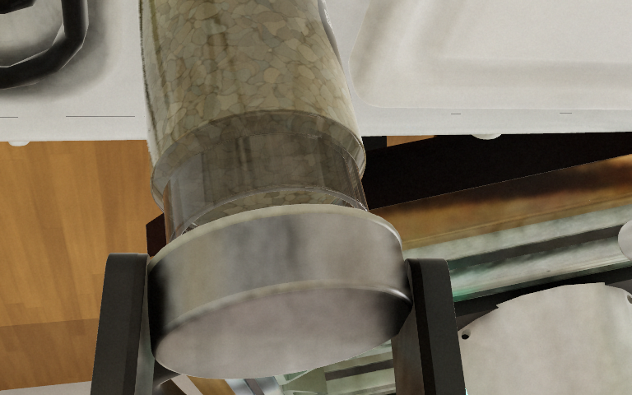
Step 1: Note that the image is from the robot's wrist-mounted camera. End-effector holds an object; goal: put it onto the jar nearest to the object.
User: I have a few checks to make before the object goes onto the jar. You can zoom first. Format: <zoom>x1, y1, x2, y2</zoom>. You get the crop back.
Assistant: <zoom>100, 30, 460, 390</zoom>
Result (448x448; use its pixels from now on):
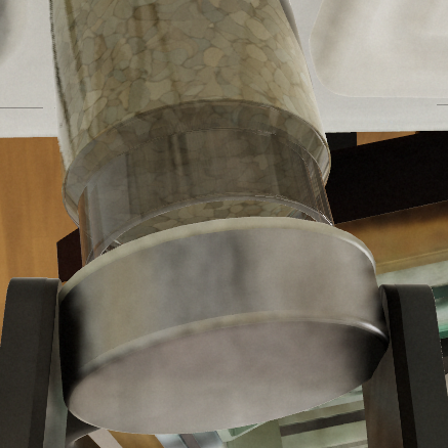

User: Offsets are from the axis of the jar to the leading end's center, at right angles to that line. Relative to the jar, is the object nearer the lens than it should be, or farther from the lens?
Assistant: Nearer

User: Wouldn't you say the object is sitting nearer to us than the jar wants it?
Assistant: Yes

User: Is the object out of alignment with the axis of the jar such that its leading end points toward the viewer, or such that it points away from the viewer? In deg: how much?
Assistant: toward, 3°

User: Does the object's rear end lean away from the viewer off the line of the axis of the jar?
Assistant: yes

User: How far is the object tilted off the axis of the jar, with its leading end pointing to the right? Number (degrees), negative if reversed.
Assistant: 0
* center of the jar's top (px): (213, 266)
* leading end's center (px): (217, 293)
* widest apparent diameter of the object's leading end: 324 px
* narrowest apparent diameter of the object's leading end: 131 px
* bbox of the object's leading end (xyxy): [53, 213, 373, 353]
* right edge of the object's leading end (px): (373, 266)
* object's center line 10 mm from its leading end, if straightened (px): (228, 357)
